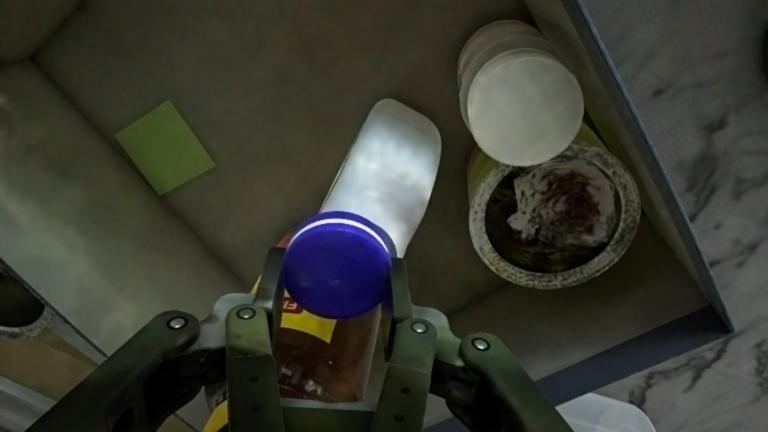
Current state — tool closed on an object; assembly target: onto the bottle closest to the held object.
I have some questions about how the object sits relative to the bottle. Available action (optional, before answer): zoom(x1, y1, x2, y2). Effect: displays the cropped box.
zoom(230, 180, 450, 400)
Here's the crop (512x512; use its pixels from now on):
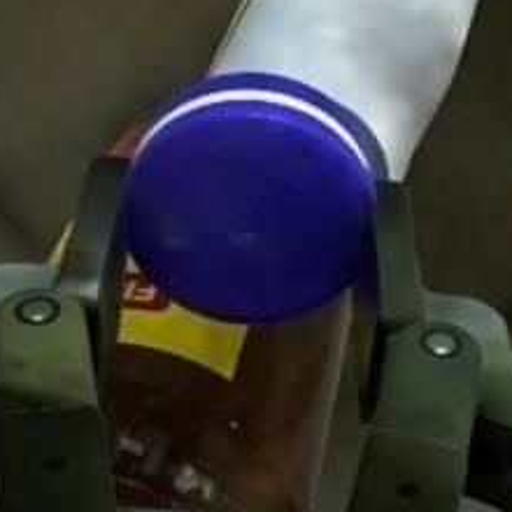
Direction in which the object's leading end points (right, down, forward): [-0.01, -0.46, 0.89]
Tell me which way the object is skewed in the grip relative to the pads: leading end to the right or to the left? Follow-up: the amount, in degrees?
2° right
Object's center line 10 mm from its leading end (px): (250, 210)
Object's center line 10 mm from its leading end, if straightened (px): (243, 209)
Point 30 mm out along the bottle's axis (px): (262, 277)
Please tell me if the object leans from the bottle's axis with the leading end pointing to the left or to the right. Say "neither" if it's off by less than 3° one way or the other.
Left
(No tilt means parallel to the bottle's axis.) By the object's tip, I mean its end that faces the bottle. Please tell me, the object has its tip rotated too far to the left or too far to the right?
Too far to the left.
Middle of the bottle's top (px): (294, 175)
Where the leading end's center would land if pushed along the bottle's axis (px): (259, 164)
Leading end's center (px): (254, 177)
